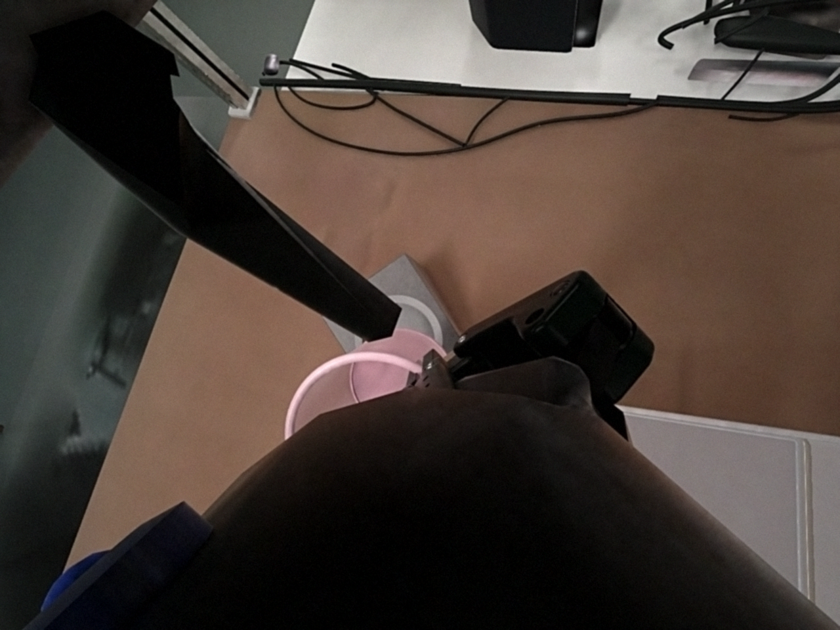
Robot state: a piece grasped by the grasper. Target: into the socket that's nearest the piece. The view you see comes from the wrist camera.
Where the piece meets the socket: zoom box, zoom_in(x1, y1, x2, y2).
zoom_in(330, 240, 530, 440)
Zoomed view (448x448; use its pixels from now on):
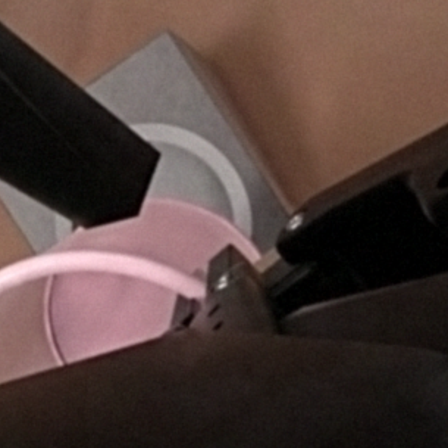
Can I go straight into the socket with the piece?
Not yet. Tilt the piece's back end 2 degrees left and 3 degrees toward the top of the picture, pivoting on its leading end. Shift the piece 2.5 cm left and 1.4 cm toward the top of the picture. Then slide it straight in.
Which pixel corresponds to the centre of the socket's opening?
(151, 223)
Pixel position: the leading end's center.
(161, 311)
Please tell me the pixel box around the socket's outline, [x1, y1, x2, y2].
[71, 141, 233, 305]
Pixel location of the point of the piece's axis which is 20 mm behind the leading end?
(152, 331)
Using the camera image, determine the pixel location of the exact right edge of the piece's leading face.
(278, 314)
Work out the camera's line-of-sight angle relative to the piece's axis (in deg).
21 degrees
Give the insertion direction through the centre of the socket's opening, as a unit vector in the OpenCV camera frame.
[0.13, -0.08, 0.99]
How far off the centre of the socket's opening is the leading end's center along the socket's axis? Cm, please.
Unclear from nearly end-on: probably 8.6 to 12.3 cm. A side view would help.
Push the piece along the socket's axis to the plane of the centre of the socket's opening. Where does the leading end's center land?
(201, 252)
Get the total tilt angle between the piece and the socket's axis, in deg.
4 degrees
